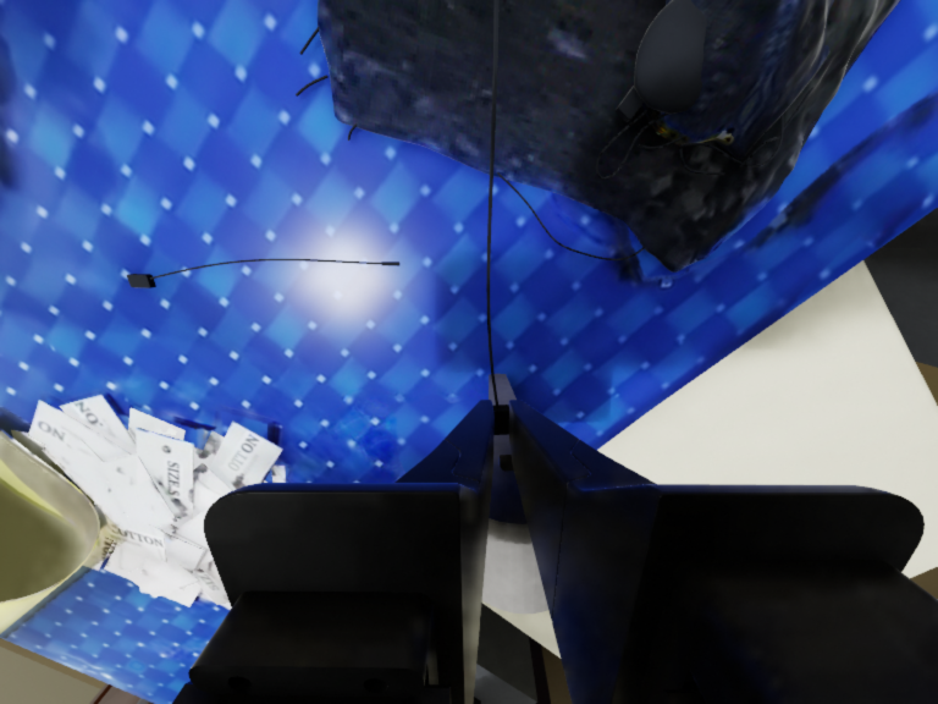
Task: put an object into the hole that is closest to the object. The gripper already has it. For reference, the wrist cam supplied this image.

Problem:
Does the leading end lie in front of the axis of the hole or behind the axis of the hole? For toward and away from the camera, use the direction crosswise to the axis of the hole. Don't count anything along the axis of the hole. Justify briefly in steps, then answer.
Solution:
Leading end at (499, 432), hole at (515, 462)
Gap along the axis ≈ 10.8 mm
Pushed straight in, it lands at (500, 457)
Its miss has a component of 4.6 px away from the viewer
Scale that way ≈ 1.87 px/mm
Offset = 4.6 / 1.87 = 2.5 mm
Answer: behind
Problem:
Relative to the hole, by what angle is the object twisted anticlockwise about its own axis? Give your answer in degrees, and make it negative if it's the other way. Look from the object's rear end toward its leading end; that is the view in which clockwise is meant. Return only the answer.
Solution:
2
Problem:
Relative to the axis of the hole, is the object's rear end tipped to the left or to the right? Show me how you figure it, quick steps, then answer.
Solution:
Leading end at (499, 432)
50 mm back along its center line: (505, 296)
If it were straight, that would be at (494, 290)
The difference has a component of 11.3 px to the right
At about 3.49 px/mm, that's 11.3 / 3.49 = 3.2 mm
Its rear end leans asin(3.2 / 50) = 4° that way, so its leading end points to the left
Answer: right
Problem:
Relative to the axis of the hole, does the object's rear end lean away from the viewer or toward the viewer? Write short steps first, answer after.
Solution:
If it were straight, the object would be seen about 55° from end-on
It's seen about 47° from end-on
Its rear end leans 55 - 47 = 8° toward the viewer, so its leading end points away from the viewer
Answer: toward
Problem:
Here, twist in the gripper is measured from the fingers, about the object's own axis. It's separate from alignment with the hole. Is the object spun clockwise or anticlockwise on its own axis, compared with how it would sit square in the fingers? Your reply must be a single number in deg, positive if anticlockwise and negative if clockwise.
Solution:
3
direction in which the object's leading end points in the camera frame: [0.02, 0.88, 0.48]
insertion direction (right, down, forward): [0.07, 0.94, 0.34]
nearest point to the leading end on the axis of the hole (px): (515, 436)
